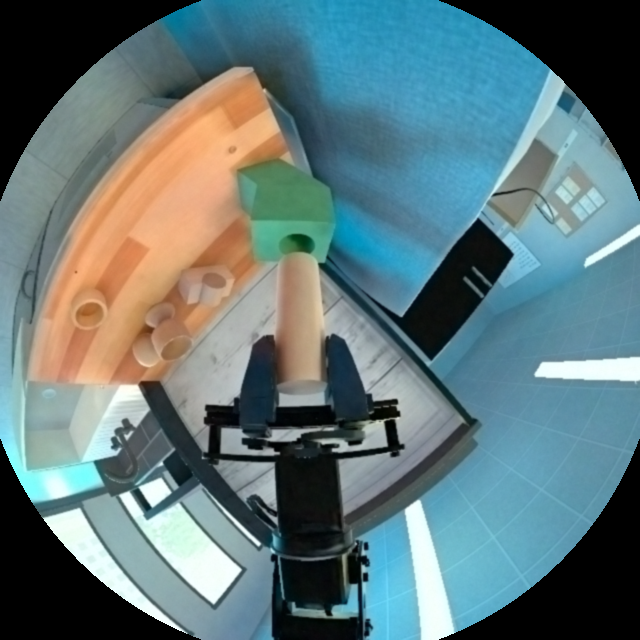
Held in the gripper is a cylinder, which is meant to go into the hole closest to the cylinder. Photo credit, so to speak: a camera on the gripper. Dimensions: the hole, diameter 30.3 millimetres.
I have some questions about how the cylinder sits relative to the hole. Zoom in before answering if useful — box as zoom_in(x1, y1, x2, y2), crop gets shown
zoom_in(130, 140, 430, 440)
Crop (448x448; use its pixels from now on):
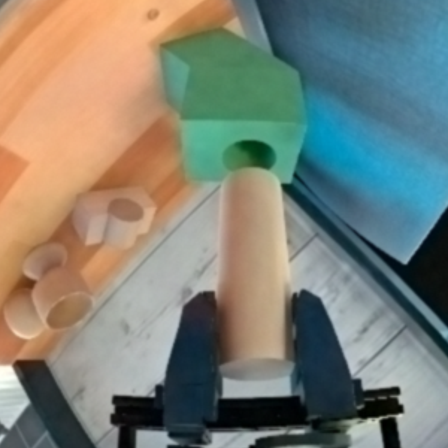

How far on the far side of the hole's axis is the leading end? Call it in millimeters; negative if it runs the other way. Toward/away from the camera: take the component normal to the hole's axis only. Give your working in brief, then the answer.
Leading end at (250, 189), hole at (249, 158)
Gap along the axis ≈ 27.3 mm
Pushed straight in, it lands at (250, 148)
Its miss has a component of 9.9 px closer to the camera
Scale that way ≈ 1.21 px/mm
Offset = 9.9 / 1.21 = 8.2 mm
=> -8.2

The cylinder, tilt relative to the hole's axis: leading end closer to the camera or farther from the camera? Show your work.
Leading end at (250, 189)
50 mm back along its center line: (253, 277)
If it were straight, that would be at (253, 285)
The difference has a component of 7.1 px closer to the camera
At about 0.87 px/mm, that's 7.1 / 0.87 = 8.2 mm
Its rear end leans asin(8.2 / 50) = 9° that way, so its leading end points farther from the camera
=> Farther
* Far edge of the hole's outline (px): (249, 175)
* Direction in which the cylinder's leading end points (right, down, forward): [-0.08, -0.84, 0.54]
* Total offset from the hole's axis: 8.2 mm
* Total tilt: 9 deg
